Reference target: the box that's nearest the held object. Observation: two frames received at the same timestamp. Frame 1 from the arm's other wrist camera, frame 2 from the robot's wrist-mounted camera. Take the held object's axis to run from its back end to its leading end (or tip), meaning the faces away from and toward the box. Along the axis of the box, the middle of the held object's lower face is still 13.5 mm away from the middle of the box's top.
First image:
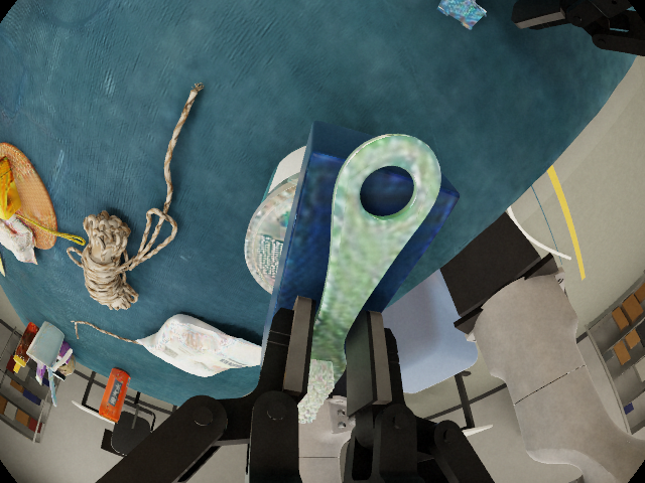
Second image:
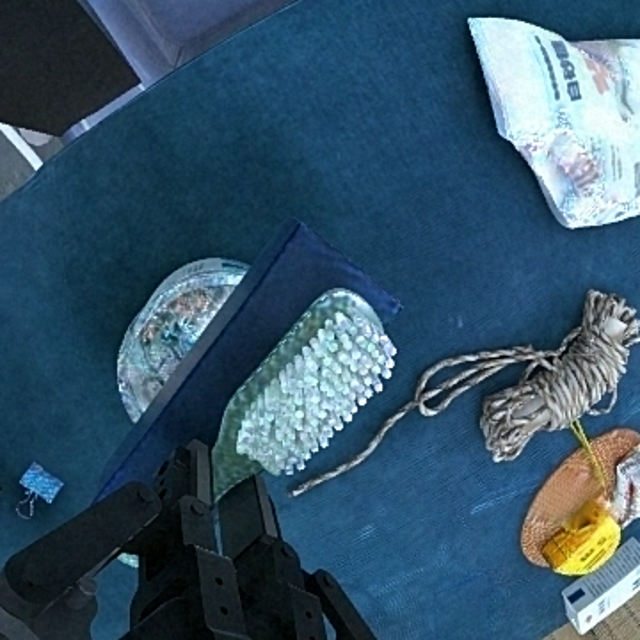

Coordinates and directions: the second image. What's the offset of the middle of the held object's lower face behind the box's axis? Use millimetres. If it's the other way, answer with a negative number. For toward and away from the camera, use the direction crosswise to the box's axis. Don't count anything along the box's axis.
10.4
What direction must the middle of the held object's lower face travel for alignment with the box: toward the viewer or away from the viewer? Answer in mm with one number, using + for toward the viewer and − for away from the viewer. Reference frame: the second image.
10.4
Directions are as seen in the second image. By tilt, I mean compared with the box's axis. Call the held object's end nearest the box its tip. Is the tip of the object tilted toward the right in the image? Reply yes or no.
yes
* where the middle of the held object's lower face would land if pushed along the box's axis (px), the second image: [227, 443]
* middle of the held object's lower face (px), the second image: [228, 461]
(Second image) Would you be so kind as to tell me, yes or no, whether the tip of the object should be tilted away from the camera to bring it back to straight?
Yes
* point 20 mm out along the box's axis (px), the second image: [235, 446]
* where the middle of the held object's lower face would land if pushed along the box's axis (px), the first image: [324, 303]
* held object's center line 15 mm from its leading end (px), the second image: [226, 486]
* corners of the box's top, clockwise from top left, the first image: [310, 148], [463, 193], [333, 376], [260, 369]
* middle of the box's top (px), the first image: [327, 316]
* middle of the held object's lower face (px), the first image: [325, 329]
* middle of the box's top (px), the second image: [233, 420]
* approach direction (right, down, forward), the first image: [-0.02, -0.65, 0.76]
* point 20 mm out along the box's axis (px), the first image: [329, 354]
